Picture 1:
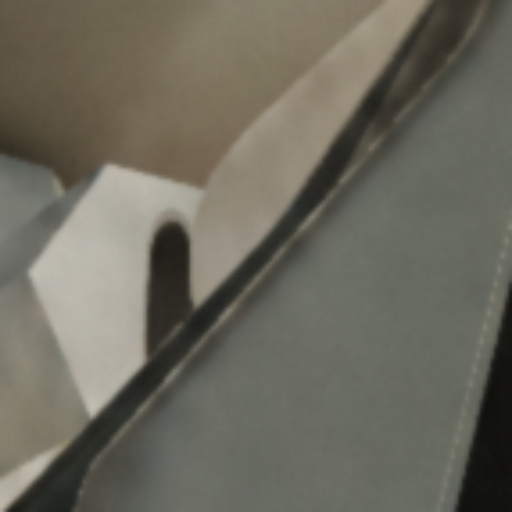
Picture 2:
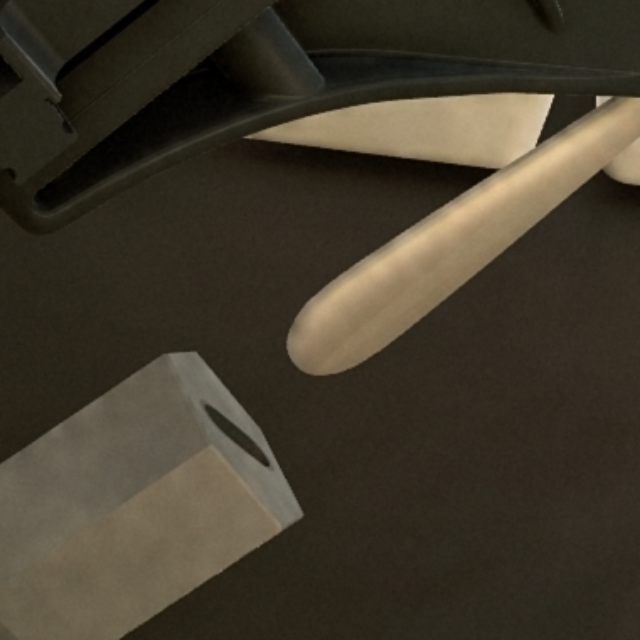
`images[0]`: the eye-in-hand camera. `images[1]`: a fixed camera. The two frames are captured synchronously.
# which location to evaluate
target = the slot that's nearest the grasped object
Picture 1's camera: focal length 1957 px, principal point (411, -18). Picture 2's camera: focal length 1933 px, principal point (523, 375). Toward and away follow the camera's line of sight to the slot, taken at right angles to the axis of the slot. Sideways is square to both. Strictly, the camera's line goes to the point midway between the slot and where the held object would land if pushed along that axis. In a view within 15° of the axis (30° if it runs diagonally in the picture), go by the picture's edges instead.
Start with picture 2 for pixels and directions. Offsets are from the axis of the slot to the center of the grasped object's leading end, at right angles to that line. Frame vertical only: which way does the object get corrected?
Toward the bottom
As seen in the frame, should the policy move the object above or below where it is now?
Below
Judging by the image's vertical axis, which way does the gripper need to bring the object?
Down
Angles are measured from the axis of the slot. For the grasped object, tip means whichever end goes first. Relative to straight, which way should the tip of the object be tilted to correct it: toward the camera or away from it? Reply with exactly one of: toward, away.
away
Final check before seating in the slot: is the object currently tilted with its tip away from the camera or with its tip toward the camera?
It is tilted with its tip 8° toward the camera.
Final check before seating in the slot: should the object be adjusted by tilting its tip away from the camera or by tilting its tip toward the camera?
It should be adjusted by tilting its tip 8° away from the camera.
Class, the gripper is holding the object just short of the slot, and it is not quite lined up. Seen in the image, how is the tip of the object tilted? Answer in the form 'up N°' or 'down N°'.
down 3°
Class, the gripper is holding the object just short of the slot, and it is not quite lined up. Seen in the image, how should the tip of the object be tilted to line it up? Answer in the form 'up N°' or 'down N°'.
up 3°
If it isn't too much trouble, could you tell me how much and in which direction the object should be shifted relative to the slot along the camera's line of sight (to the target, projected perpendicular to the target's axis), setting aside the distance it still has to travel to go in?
1 mm toward the camera
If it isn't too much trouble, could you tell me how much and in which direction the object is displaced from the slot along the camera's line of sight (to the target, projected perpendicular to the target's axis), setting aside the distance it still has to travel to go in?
1 mm away from the camera
